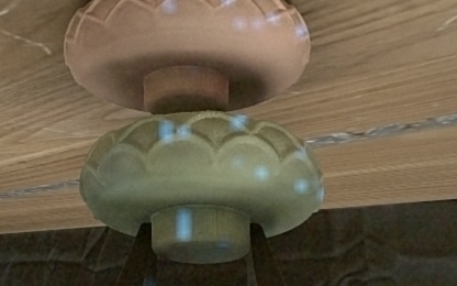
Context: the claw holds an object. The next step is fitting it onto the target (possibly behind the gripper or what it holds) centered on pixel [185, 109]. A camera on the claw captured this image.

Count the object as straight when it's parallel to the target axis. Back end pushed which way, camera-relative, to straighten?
Away from the camera.

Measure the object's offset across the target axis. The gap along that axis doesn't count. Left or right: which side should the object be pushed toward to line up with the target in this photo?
left

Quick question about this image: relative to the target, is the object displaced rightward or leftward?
It's displaced rightward.
